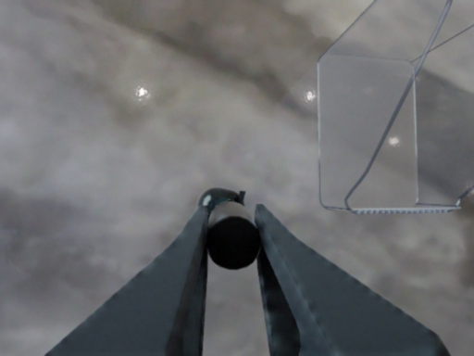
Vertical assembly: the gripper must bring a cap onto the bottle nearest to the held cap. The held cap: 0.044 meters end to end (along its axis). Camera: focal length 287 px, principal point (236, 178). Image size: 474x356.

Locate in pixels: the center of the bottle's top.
(232, 215)
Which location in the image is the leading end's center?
(230, 222)
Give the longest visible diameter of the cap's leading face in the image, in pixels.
43 px
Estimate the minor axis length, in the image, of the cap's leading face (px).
42 px
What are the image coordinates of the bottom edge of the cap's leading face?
(230, 243)
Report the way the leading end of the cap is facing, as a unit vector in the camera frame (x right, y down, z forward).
[-0.05, -0.01, 1.00]
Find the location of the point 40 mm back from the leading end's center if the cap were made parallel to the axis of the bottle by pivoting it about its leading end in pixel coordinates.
(245, 234)
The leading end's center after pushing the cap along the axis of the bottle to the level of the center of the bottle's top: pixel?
(229, 221)
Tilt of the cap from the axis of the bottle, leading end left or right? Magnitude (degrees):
Right, 5.8°
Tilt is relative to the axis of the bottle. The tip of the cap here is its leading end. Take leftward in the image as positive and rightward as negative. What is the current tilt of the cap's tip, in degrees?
-5.8°
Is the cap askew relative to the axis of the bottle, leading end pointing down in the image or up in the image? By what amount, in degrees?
Up, 2.9°
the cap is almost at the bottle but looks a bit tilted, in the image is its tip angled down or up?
its tip is angled up.
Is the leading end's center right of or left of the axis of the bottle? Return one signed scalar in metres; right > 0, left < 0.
-0.001
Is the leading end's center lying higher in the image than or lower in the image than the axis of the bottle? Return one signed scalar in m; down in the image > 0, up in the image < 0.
+0.003
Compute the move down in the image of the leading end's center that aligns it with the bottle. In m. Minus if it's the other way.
-0.003
